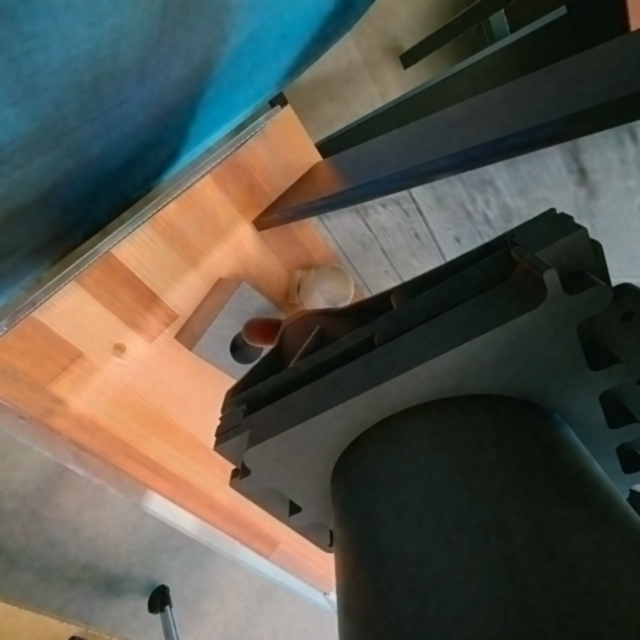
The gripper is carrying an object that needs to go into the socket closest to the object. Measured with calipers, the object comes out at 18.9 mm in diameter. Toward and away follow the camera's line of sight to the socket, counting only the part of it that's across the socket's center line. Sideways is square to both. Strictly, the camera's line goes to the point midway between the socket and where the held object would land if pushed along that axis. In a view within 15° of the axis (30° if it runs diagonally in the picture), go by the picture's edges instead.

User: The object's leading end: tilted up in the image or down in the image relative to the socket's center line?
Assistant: down

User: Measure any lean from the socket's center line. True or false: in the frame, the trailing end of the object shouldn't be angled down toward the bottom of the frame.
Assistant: False

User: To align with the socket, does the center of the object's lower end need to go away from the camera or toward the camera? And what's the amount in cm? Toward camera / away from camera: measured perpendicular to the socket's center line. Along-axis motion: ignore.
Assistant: away, 0.74 cm
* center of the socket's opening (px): (247, 347)
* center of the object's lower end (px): (253, 331)
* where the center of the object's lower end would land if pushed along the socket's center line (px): (245, 327)
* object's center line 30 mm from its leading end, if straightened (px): (274, 339)
